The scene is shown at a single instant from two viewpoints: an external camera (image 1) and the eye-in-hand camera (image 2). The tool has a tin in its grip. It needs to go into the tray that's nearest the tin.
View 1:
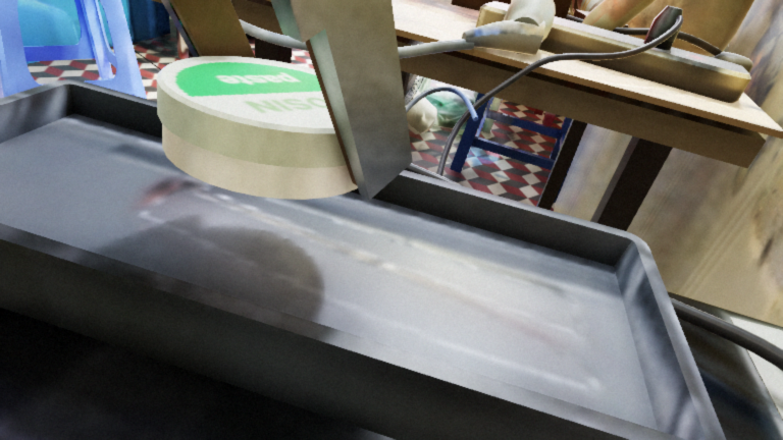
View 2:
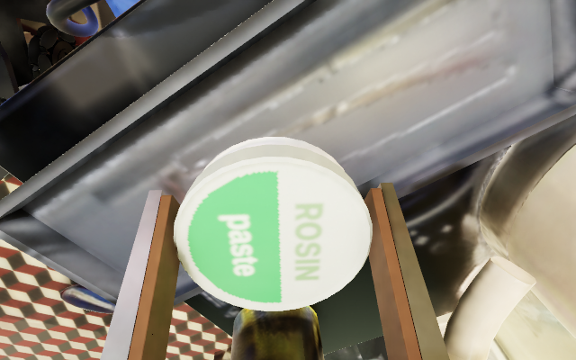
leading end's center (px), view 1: [274, 150]
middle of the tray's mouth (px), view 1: [289, 209]
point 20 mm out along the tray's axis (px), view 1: [293, 154]
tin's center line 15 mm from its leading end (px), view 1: [279, 99]
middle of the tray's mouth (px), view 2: [272, 164]
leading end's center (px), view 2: [274, 213]
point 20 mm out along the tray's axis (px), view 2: [273, 192]
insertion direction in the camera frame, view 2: [-0.07, -0.55, 0.83]
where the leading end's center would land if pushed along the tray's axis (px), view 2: [273, 178]
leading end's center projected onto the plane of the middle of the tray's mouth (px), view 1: [271, 215]

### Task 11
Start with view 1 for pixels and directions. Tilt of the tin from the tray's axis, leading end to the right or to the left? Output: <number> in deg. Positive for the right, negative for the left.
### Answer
-3

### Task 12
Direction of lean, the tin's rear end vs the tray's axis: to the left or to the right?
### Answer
right

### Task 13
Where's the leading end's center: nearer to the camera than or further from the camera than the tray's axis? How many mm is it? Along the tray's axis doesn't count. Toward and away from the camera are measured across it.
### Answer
nearer, 4.3 mm

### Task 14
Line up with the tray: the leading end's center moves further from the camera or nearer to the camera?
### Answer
further

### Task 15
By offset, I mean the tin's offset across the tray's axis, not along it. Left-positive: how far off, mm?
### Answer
5.8 mm

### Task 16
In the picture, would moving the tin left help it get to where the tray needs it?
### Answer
No

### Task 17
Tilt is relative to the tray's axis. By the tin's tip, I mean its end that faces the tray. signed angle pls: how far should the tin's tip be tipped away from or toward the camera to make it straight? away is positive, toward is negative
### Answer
+4°

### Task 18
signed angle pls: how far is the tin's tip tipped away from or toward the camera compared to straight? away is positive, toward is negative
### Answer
-4°

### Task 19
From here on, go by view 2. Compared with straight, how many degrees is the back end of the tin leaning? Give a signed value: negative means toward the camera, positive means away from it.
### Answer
-5°

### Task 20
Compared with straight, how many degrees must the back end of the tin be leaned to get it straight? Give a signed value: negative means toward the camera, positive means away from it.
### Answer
+5°
